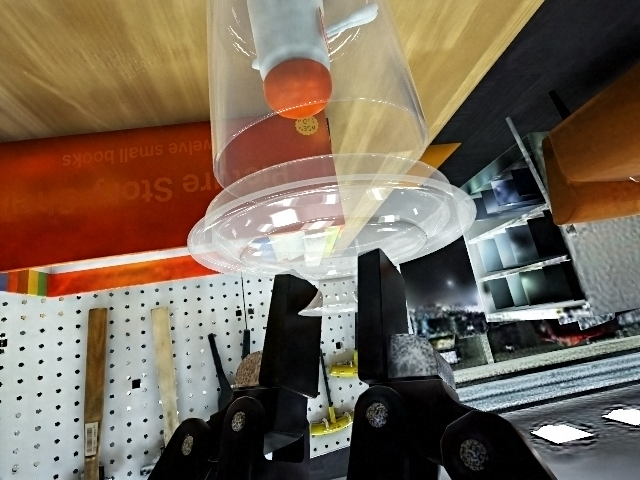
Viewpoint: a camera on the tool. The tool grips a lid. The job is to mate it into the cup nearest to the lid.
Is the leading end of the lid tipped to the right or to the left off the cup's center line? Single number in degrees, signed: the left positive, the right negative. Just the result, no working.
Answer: -2

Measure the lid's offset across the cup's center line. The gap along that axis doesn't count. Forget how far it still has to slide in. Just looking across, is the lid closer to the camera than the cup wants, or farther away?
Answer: closer

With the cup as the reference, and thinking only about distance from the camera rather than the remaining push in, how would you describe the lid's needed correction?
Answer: Further from the camera

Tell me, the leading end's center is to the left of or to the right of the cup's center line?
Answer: left

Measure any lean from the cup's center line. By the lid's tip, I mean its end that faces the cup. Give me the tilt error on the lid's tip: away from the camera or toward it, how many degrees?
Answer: Away from the camera, 4°

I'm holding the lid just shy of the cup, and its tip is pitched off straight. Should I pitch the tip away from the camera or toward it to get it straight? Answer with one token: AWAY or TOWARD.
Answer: TOWARD
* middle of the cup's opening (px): [322, 167]
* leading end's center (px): [328, 218]
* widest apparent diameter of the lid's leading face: 248 px
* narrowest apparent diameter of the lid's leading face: 98 px
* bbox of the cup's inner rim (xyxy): [220, 101, 424, 205]
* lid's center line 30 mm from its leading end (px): [339, 302]
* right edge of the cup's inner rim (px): [423, 149]
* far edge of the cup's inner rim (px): [328, 202]
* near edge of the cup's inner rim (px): [311, 104]
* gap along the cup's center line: 28.3 mm
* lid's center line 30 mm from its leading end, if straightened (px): [343, 302]
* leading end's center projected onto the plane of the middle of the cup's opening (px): [316, 147]
